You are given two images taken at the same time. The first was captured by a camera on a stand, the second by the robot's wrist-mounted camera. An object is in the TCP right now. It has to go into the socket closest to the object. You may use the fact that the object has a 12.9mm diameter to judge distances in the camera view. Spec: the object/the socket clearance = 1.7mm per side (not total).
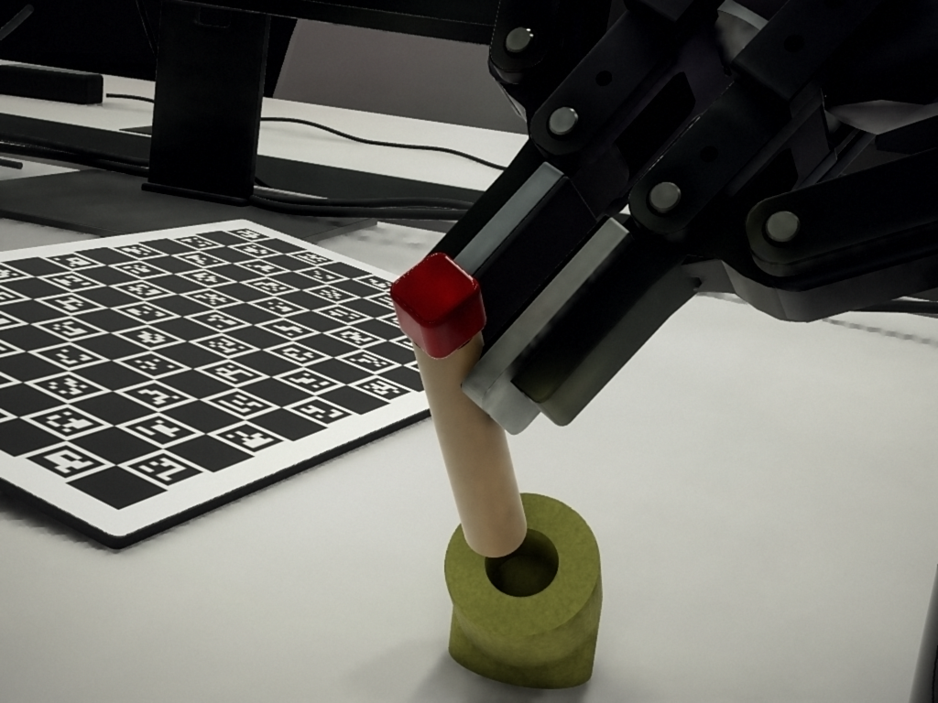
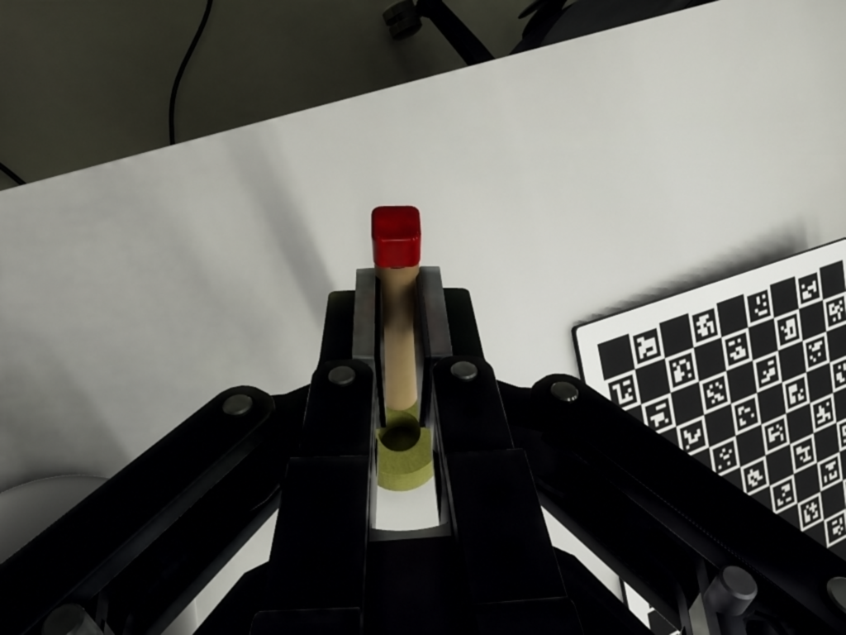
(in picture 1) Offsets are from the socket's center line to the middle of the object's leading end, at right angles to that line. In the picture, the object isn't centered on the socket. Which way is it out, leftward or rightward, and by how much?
Leftward, 4.0 mm
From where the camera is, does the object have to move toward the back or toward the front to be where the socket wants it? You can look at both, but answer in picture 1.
back
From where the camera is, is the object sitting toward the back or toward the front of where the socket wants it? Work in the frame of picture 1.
front
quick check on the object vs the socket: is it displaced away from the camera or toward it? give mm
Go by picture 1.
toward the camera, 1.6 mm
